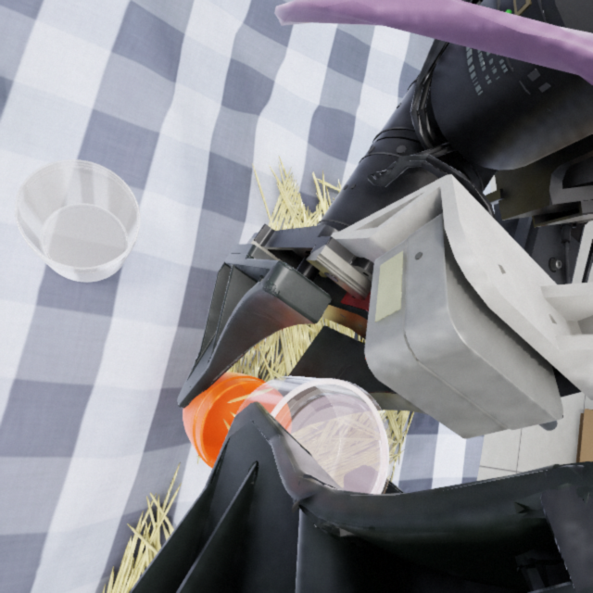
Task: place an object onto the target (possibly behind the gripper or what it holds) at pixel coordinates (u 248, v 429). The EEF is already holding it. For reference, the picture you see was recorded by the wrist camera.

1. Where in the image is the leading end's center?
(288, 440)
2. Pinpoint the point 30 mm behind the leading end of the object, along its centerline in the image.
(331, 458)
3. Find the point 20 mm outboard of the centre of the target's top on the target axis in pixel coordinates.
(264, 440)
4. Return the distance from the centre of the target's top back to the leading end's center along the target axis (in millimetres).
38.1 mm
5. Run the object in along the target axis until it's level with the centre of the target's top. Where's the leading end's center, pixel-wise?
(253, 419)
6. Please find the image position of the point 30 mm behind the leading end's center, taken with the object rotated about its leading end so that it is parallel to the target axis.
(329, 465)
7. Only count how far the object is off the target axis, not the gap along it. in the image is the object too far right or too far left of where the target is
too far right
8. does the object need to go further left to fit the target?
yes
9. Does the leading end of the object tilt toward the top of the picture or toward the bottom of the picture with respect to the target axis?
down
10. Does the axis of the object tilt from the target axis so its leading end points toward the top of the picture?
no
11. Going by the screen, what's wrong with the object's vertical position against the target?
It's high
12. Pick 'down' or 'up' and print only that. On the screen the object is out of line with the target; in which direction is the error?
up
